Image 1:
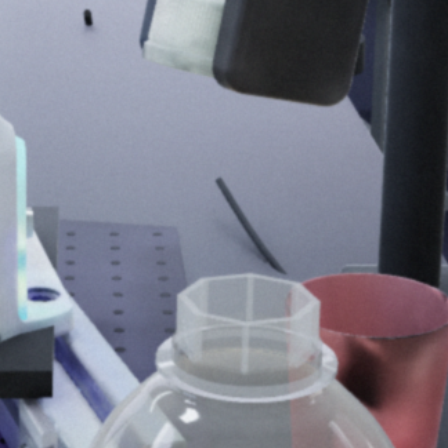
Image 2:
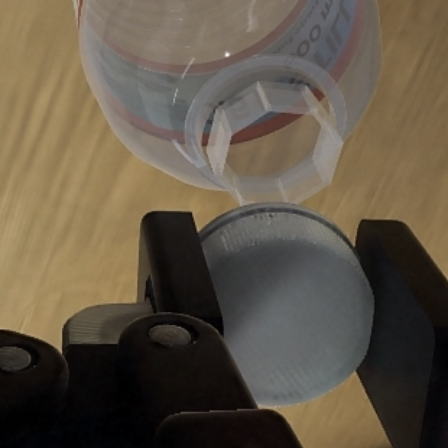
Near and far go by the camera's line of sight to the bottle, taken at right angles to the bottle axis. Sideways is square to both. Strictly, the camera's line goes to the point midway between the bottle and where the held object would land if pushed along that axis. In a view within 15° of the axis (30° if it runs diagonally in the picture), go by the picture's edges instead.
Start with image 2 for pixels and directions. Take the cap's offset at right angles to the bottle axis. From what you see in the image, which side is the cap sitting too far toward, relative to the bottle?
The left

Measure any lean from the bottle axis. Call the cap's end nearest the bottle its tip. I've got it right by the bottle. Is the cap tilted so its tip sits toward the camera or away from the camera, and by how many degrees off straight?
Tip away from the camera, 14°

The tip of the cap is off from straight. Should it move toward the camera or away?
toward

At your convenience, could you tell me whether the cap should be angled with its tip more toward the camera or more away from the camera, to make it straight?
Toward
